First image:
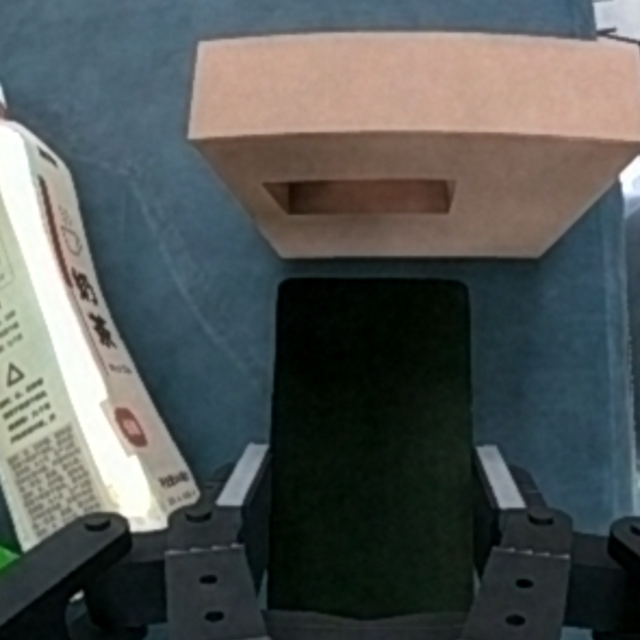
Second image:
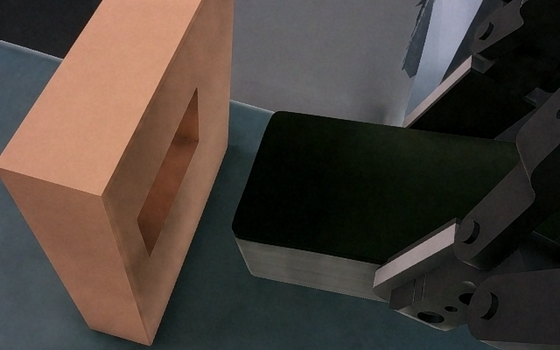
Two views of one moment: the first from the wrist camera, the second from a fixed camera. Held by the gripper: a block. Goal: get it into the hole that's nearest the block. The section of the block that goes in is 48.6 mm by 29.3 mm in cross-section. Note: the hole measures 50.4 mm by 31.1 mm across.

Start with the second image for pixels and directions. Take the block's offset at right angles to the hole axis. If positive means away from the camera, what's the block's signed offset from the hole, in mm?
+3.3 mm
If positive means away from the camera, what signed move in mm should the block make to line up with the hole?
-3.3 mm
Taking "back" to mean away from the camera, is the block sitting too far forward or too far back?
too far back
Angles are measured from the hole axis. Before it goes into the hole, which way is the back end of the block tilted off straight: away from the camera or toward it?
The back end is tilted 10° toward the camera.
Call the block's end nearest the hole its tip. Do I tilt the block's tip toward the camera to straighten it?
Yes.
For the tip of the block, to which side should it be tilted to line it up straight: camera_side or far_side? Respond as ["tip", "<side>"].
["tip", "camera_side"]
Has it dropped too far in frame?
No
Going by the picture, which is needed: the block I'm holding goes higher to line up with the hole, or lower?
lower
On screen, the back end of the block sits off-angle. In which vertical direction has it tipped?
Up
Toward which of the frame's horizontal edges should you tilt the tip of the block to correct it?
Toward the top edge
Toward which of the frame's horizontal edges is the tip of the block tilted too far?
Toward the bottom edge
